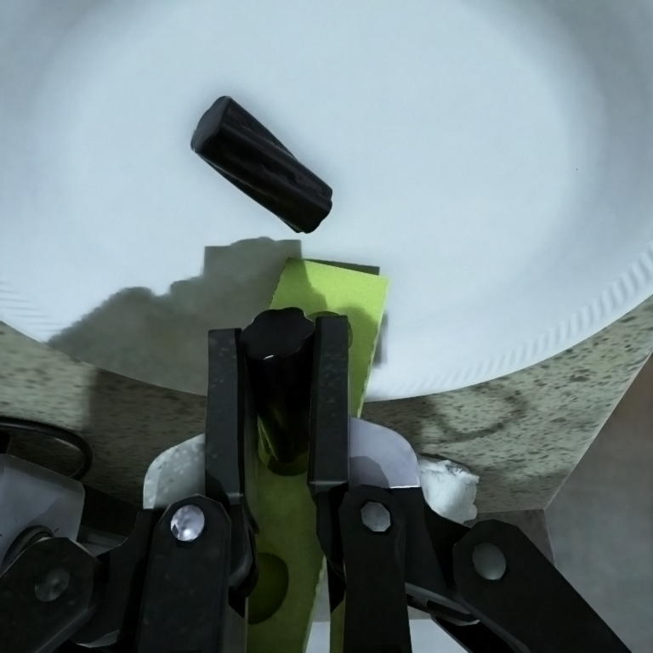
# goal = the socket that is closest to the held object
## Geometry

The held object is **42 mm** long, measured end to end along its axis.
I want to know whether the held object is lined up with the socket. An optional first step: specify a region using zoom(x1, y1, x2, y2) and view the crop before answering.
zoom(150, 290, 420, 560)
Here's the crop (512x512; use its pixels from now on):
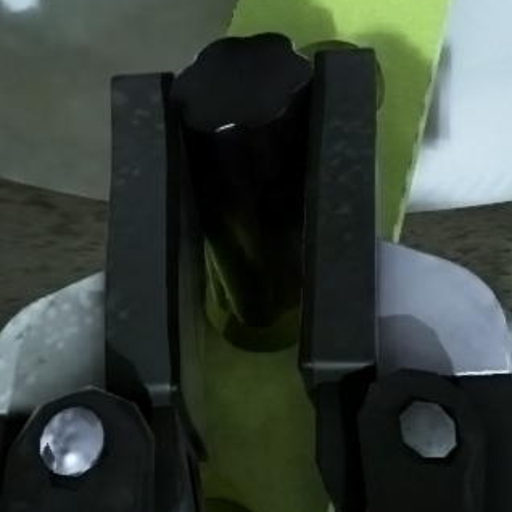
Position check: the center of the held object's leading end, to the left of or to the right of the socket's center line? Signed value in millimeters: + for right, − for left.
0.5
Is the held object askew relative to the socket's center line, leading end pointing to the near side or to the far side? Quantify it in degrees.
Near side, 14°
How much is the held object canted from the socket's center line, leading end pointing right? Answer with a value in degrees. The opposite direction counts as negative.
1
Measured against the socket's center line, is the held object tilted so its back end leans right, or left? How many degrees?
Left, 1°
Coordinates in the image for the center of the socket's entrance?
x=268, y=288
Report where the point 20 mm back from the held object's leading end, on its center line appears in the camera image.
x=254, y=193
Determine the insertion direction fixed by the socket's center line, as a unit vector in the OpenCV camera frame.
[-0.01, 0.52, 0.86]
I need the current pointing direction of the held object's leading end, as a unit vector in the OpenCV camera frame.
[0.05, 0.71, 0.70]
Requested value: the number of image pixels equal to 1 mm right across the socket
7.0
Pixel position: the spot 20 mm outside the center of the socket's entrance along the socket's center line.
x=260, y=237
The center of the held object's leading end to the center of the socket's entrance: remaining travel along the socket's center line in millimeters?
3.0 mm
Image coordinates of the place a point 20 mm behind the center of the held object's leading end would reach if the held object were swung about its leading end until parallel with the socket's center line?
x=262, y=228
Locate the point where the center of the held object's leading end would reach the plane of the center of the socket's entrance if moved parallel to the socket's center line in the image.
x=271, y=288
